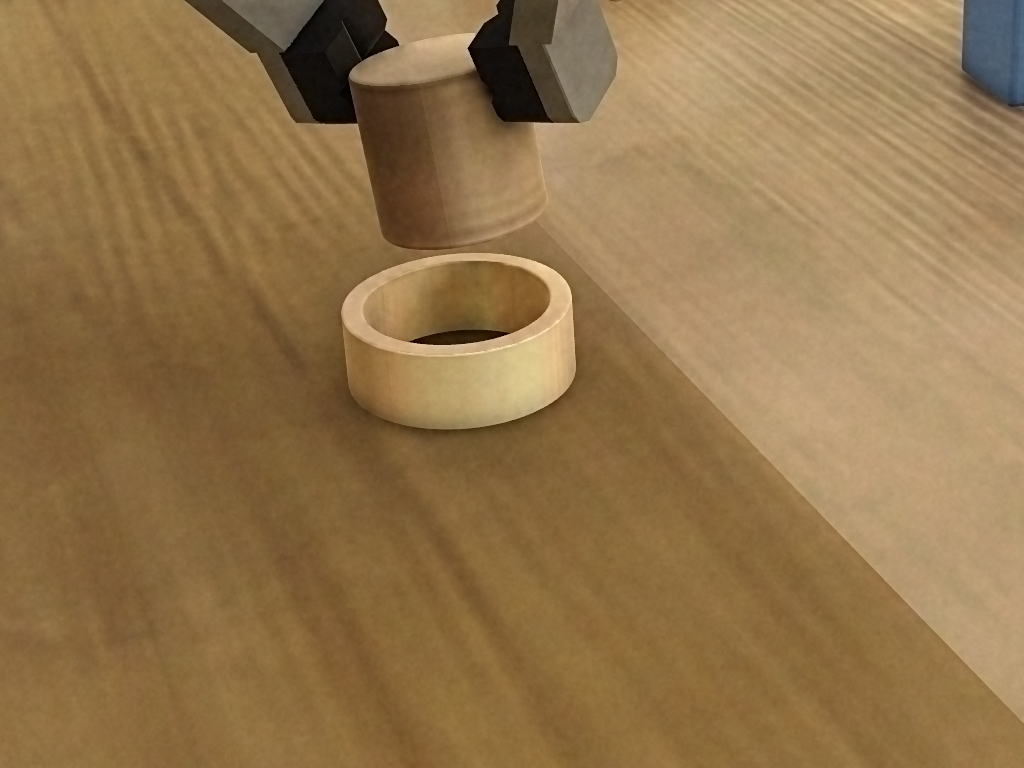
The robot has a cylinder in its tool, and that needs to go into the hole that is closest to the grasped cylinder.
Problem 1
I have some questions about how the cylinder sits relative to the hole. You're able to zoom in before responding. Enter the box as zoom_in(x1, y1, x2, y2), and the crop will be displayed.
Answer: zoom_in(230, 0, 730, 500)
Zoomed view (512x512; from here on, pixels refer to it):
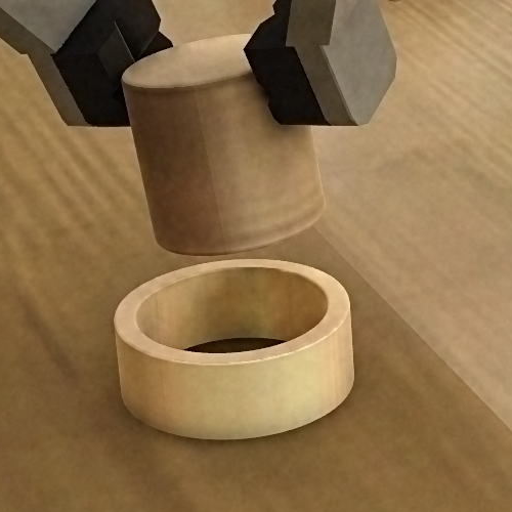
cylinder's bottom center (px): (240, 225)
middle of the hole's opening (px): (232, 308)
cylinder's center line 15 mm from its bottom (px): (224, 140)
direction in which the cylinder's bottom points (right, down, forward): [0.17, 0.90, 0.40]
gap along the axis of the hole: 0.0138 m
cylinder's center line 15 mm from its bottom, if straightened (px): (234, 141)
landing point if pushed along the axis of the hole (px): (246, 299)
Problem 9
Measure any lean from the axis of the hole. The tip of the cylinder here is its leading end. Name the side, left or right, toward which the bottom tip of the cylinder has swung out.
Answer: right
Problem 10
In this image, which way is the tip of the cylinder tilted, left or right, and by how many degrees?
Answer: Right, 6 degrees
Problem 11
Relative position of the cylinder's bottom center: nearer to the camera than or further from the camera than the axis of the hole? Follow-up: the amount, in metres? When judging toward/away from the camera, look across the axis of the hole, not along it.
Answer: 0.0033 m further
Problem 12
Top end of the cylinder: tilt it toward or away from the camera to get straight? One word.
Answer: toward
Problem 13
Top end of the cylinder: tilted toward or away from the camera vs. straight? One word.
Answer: away
